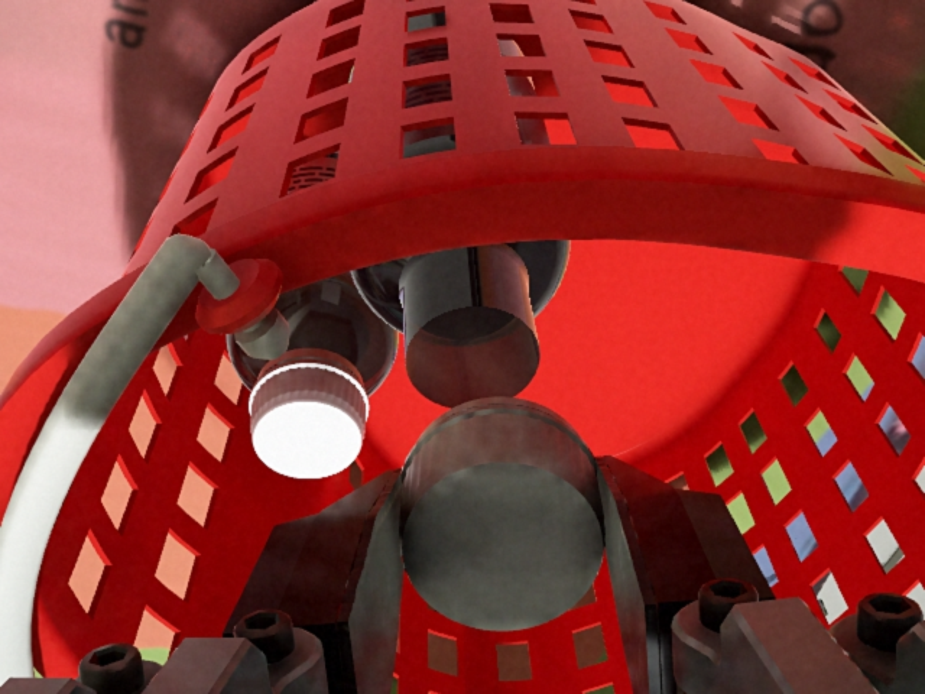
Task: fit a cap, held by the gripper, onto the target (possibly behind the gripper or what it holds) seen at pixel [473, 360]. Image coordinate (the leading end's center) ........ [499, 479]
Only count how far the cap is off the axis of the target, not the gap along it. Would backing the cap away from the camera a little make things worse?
Yes
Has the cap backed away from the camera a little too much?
Yes
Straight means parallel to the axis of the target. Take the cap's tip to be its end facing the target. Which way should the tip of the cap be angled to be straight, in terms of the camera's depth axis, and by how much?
Toward the camera, 16°
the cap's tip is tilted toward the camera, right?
no
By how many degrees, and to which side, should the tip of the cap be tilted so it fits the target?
3° to the left
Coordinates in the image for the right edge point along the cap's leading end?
[594, 469]
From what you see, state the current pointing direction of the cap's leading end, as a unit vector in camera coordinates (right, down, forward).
[0.01, -0.40, 0.92]
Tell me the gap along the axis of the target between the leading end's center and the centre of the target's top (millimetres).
18.7 mm
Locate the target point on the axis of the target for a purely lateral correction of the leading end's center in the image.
[483, 441]
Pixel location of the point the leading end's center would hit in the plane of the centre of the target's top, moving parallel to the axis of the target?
[488, 397]
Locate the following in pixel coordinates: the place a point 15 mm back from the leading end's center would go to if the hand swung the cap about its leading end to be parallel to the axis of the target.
[510, 556]
